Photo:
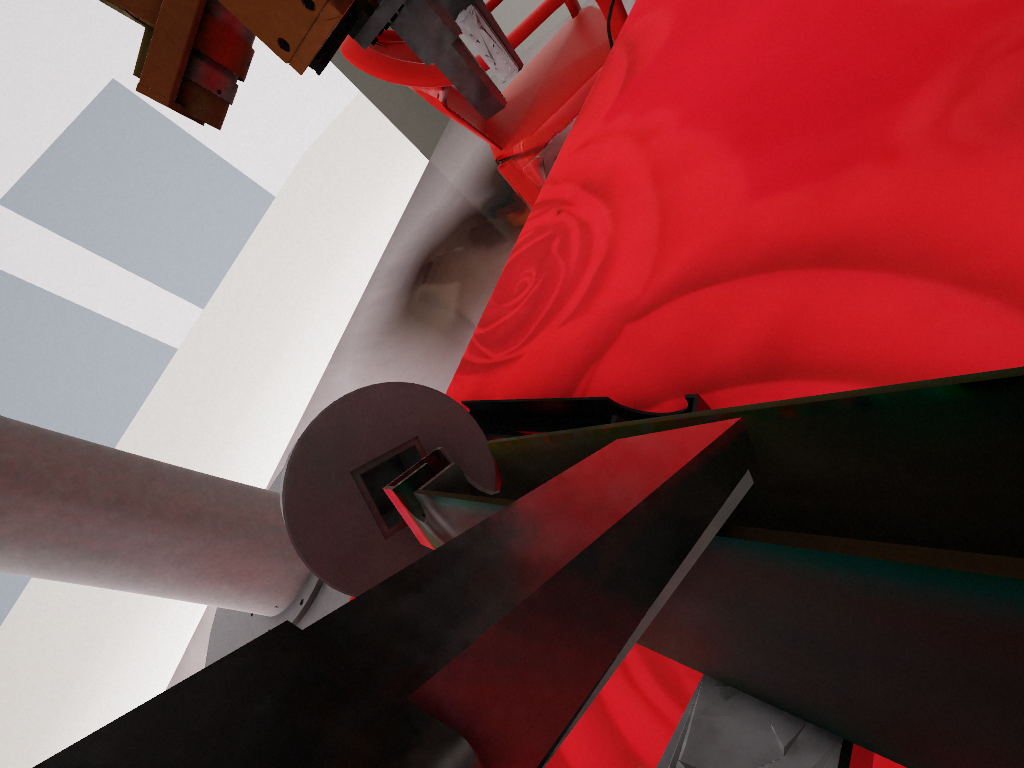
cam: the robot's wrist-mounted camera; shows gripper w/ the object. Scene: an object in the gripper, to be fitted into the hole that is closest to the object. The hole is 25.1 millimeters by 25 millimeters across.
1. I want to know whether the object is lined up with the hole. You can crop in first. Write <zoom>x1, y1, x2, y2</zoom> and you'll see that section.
<zoom>290, 300, 560, 570</zoom>
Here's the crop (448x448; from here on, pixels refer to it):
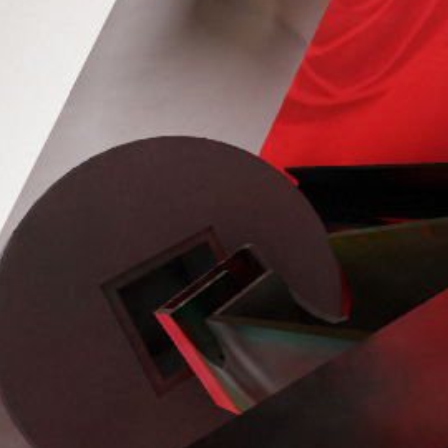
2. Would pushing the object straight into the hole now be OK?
Not yet. Twist the object 7° clockwise, as seen from its tail end. Shift the object 2.4 mm left and 2.5 mm toward the top of the picture. Then guide it straight in.
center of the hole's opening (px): [185, 308]
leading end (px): [231, 322]
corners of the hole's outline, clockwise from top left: [115, 289], [207, 239], [250, 325], [163, 381]
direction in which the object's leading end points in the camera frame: [-0.49, 0.17, 0.86]
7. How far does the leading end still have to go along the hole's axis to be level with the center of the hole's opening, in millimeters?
Hard to tell from nearly end-on: roughly 13 to 33 mm. A look from the side would settle it.
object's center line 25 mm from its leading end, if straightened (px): [273, 327]
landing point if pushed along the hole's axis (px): [194, 318]
